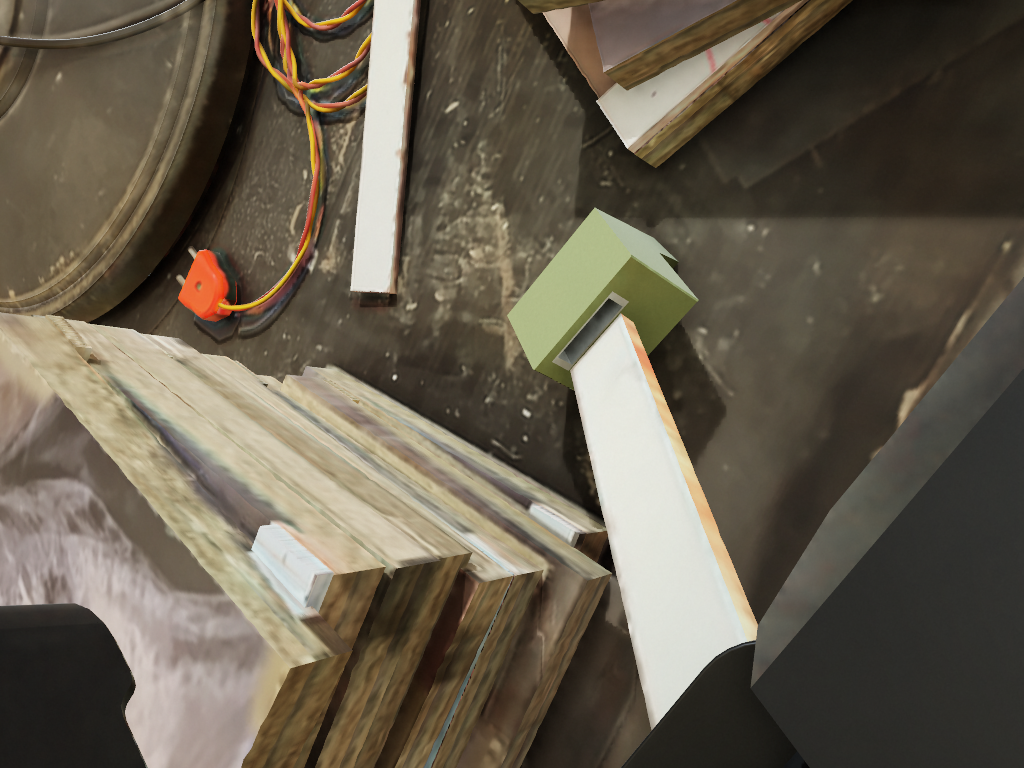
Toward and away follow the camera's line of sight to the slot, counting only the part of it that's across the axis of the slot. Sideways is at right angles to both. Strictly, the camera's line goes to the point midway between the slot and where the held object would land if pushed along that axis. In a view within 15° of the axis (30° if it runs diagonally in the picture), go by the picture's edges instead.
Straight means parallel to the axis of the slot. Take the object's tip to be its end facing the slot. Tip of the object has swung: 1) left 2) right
2
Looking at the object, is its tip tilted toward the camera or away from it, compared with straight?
away
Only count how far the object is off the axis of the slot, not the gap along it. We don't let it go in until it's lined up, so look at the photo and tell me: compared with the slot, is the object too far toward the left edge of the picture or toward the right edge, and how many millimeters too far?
Toward the right edge, 0.8 mm
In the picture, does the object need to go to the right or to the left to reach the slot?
It needs to go to the left.
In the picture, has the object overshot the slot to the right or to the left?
It has overshot to the right.
